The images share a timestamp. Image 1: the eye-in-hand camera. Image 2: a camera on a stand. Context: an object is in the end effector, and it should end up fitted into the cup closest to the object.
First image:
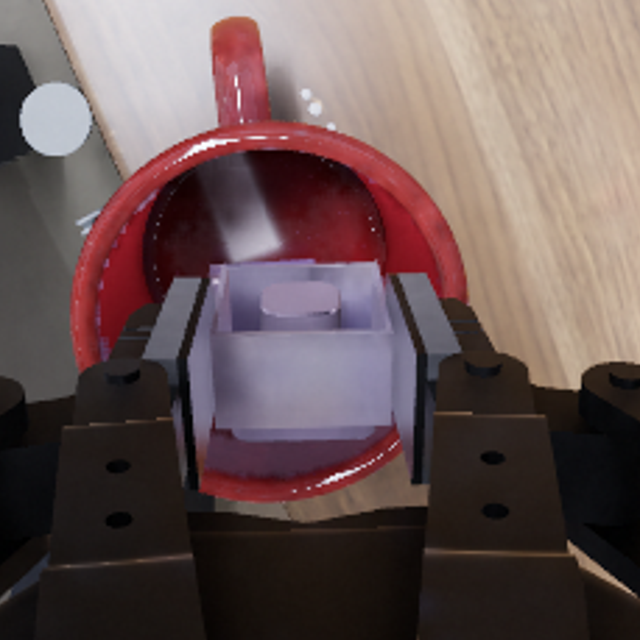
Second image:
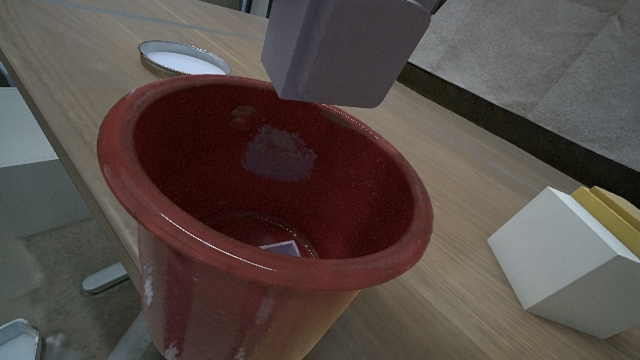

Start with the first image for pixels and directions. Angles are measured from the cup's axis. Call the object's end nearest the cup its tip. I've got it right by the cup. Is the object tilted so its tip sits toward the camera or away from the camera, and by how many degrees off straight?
Tip toward the camera, 8°
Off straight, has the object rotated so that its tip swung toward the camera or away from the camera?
Toward the camera
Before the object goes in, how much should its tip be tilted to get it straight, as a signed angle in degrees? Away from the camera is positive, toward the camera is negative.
+8°
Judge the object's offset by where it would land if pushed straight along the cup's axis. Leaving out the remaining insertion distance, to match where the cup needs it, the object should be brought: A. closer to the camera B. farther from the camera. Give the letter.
B
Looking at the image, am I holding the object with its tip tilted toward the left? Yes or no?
No
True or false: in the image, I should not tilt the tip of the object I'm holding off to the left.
False
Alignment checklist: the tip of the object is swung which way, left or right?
right
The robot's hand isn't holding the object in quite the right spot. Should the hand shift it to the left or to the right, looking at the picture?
It should shift it to the left.
